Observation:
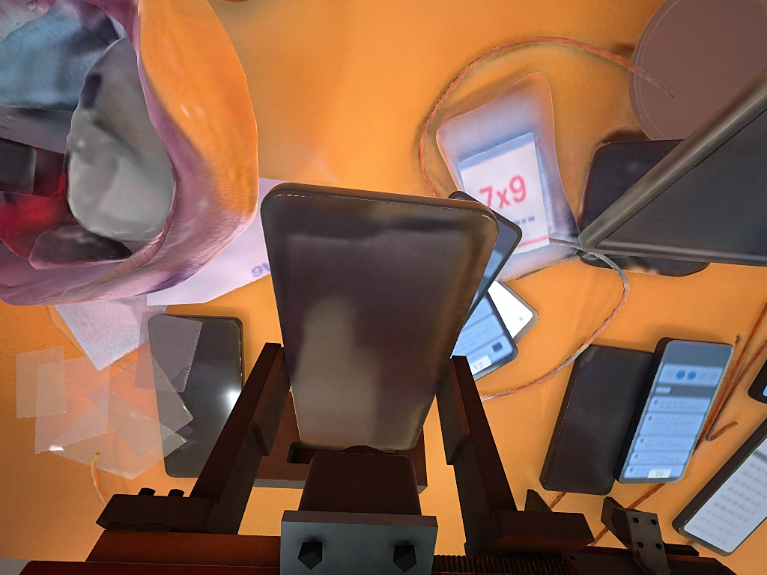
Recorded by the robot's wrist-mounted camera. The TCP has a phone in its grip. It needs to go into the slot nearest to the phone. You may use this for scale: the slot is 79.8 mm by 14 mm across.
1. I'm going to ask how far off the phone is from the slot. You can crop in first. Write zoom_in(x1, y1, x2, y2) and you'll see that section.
zoom_in(140, 30, 610, 500)
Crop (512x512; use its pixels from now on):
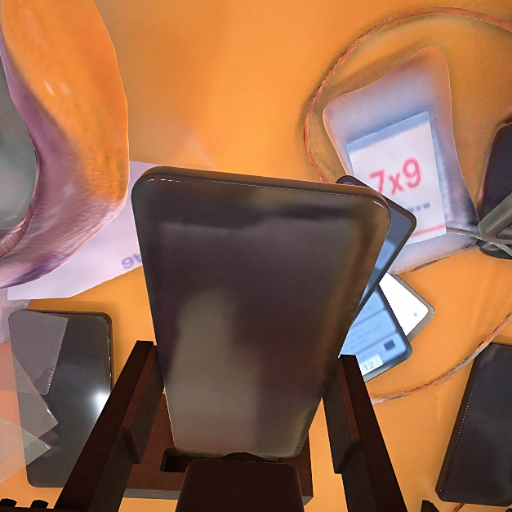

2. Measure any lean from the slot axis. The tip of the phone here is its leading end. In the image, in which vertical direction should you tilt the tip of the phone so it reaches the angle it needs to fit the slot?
Up

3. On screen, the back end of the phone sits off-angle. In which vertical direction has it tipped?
Up

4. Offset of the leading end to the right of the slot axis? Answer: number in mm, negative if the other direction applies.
8.9

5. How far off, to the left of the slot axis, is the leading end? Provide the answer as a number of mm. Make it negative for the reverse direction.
-8.9
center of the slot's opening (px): x=222, y=462
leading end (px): x=237, y=448
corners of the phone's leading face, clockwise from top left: x=184, y=437, x=291, y=444, x=291, y=458, x=181, y=452
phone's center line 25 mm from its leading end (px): x=239, y=429
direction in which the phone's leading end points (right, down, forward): [-0.10, 0.77, 0.63]
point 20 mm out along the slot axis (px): x=223, y=453
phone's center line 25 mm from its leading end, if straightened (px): x=239, y=433
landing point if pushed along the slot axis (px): x=236, y=460
